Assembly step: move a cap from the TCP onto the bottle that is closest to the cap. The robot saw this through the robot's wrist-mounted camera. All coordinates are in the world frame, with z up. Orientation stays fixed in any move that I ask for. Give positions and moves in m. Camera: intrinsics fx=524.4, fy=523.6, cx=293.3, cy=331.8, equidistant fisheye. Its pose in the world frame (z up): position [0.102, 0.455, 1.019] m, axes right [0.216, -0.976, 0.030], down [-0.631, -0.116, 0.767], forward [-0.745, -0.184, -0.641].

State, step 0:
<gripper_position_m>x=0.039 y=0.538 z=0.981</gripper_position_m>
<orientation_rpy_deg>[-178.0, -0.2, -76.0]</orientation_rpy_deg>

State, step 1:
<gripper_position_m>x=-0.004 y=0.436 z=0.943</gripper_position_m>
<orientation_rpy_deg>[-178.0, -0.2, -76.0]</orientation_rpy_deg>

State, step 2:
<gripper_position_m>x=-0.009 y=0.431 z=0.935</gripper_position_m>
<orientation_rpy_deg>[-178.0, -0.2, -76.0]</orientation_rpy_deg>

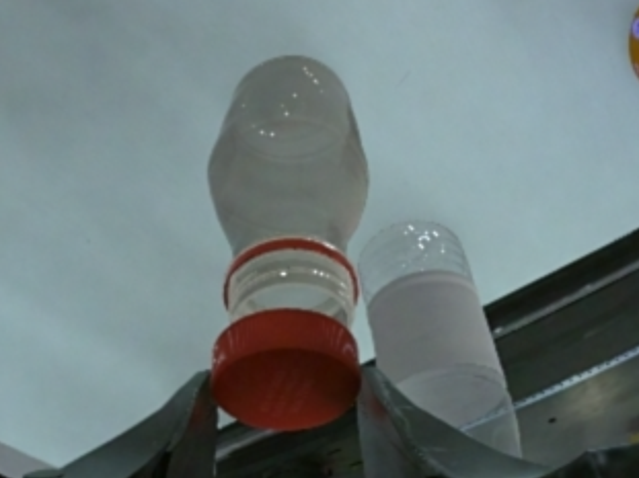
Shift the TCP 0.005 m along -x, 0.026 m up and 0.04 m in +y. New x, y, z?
x=-0.014 y=0.471 z=0.961

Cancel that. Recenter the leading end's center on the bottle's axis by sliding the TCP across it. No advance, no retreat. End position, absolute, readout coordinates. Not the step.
x=-0.006 y=0.429 z=0.935
